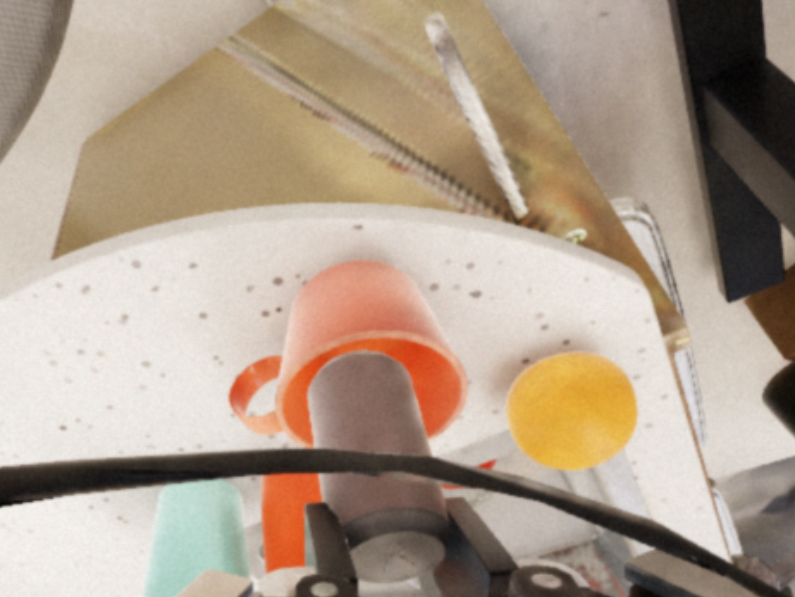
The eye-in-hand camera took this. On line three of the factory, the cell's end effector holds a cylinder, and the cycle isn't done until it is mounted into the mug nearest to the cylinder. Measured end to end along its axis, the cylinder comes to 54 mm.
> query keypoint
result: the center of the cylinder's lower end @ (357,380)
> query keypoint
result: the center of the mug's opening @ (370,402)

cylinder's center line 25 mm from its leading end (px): (372,454)
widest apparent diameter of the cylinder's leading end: 93 px
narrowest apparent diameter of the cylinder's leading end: 62 px
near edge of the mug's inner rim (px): (360,339)
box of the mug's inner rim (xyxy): [282, 337, 460, 456]
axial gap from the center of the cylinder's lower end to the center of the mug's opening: 13 mm
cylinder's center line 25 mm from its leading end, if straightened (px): (368,454)
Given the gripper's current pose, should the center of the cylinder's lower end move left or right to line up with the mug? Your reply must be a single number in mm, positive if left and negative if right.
-3
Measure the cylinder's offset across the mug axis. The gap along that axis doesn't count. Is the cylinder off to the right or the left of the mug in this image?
The left
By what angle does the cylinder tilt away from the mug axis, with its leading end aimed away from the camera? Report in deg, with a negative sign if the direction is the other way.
-0.5
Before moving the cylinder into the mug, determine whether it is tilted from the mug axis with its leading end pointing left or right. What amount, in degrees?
2.1 degrees left
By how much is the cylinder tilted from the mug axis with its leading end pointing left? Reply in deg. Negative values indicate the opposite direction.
2.1
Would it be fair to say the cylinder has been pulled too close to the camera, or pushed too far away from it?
pulled
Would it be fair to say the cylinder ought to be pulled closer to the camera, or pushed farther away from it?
pushed
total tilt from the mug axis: 2.2 degrees
